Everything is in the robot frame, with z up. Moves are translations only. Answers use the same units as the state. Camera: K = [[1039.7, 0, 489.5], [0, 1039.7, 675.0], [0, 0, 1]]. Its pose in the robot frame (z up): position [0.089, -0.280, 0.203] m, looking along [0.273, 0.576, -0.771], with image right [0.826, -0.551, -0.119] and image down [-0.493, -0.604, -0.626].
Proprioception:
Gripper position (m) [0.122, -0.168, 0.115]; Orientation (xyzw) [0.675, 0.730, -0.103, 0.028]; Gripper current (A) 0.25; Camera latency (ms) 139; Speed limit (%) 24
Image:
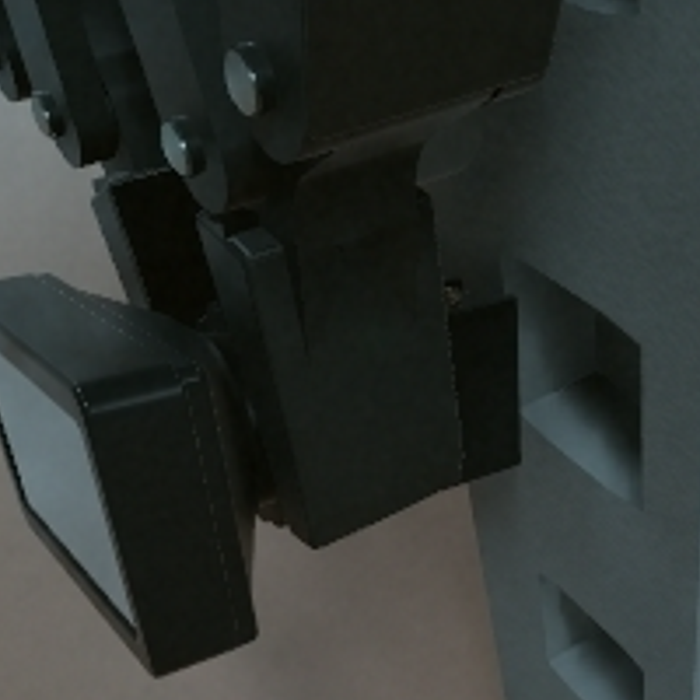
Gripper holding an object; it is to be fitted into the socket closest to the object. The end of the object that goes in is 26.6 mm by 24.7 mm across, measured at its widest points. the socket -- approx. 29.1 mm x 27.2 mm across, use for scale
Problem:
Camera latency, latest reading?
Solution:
139 ms
